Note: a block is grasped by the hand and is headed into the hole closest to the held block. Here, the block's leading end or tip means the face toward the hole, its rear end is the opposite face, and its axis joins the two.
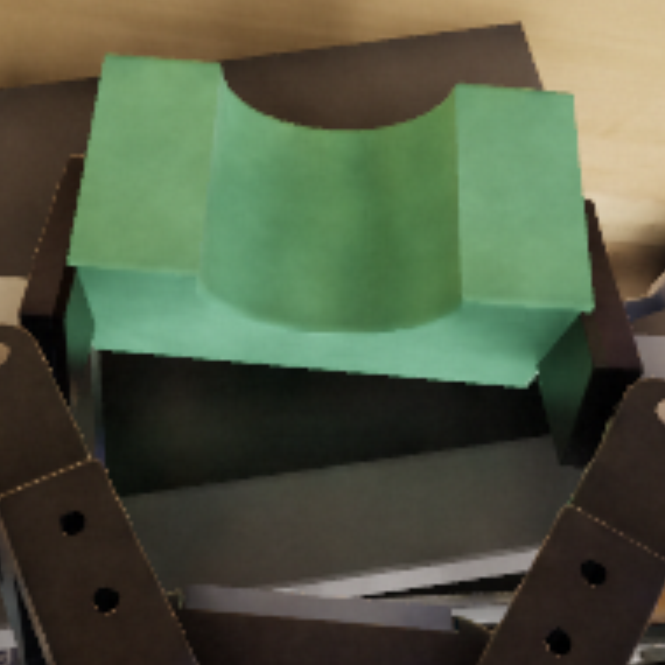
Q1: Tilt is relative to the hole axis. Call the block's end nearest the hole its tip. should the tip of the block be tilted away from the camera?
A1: no

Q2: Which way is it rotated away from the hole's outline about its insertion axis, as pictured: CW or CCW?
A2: CW

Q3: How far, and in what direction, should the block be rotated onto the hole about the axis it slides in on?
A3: 12 degrees counterclockwise

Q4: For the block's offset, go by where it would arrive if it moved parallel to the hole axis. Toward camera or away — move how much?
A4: 12.0 mm toward the camera.

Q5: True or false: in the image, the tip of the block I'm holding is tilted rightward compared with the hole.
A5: False

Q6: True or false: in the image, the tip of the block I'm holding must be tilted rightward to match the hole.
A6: True

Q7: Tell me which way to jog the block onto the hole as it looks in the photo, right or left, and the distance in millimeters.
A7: Right, 0.9 millimeters

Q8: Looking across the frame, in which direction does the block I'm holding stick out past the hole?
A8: To the left.
